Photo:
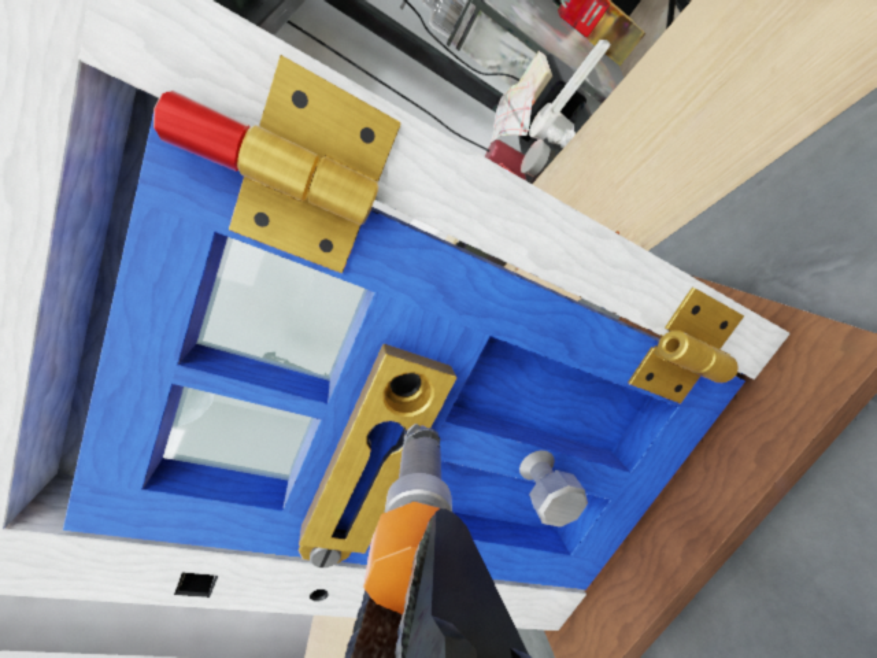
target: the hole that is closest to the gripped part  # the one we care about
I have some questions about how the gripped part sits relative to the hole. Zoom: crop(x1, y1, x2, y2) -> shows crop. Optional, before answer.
crop(300, 340, 520, 560)
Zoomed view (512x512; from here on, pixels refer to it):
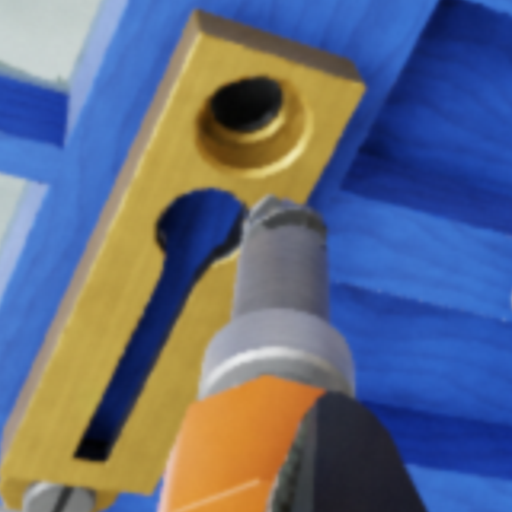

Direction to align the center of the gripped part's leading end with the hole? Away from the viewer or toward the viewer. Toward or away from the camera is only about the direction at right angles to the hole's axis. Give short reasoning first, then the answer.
Leading end at (286, 203), hole at (253, 126)
Gap along the axis ≈ 18.4 mm
Pushed straight in, it lands at (266, 136)
Its miss has a component of 13.0 px away from the viewer
Scale that way ≈ 5.1 px/mm
Offset = 13.0 / 5.1 = 2.5 mm
So: toward

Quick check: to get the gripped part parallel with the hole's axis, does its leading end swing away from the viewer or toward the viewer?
toward

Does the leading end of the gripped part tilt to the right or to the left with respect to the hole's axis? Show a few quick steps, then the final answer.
Leading end at (286, 203)
30 mm back along its center line: (279, 357)
If it were straight, that would be at (332, 361)
The difference has a component of 49.7 px to the left
At about 8.76 px/mm, that's 49.7 / 8.76 = 5.7 mm
Its tail end leans asin(5.7 / 30) = 11° that way, so its leading end points to the right
So: right

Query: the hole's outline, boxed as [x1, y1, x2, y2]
[199, 78, 307, 171]

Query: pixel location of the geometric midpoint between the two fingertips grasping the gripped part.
(282, 468)

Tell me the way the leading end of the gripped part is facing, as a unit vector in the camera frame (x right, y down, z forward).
[-0.01, -0.34, 0.94]

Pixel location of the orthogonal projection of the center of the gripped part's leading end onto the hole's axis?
(271, 193)
